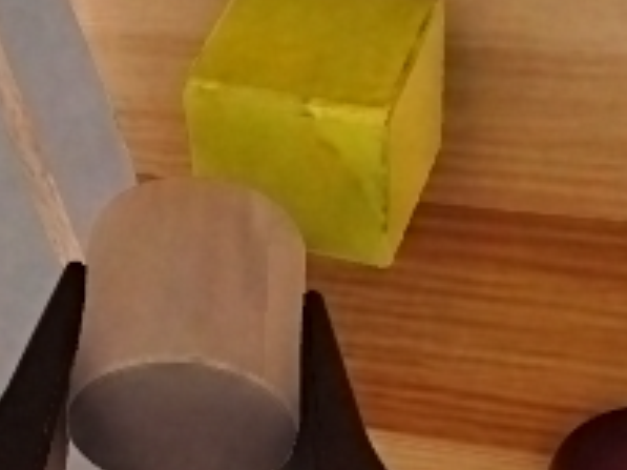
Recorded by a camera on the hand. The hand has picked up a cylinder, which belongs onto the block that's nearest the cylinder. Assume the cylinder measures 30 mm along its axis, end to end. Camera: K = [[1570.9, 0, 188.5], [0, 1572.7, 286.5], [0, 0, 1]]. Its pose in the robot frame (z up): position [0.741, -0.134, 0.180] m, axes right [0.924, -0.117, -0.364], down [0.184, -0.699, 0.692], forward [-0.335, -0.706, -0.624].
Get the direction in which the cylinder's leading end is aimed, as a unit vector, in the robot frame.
[-0.29, 0.07, -0.95]
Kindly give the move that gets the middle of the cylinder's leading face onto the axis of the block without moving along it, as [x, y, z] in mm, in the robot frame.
[6.8, -1.0, 0.0]
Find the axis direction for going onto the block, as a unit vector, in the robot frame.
[0.00, 0.00, -1.00]
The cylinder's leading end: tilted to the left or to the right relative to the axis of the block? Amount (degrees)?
left, 17 deg
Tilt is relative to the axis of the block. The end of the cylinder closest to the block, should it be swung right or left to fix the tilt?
It should be swung right.
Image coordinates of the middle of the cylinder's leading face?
(196, 247)
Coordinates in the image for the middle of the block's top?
(285, 181)
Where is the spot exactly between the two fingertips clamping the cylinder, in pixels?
(198, 312)
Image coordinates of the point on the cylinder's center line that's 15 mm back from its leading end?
(189, 335)
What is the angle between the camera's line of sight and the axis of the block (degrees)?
46 deg
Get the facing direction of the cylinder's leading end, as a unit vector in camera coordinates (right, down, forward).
[0.07, -0.76, 0.64]
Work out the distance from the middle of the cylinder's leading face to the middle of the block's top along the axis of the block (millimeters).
16 mm
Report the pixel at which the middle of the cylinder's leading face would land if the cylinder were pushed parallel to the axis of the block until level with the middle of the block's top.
(239, 167)
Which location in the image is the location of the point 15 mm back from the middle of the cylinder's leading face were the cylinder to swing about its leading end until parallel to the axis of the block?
(154, 327)
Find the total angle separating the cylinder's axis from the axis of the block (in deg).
18 deg
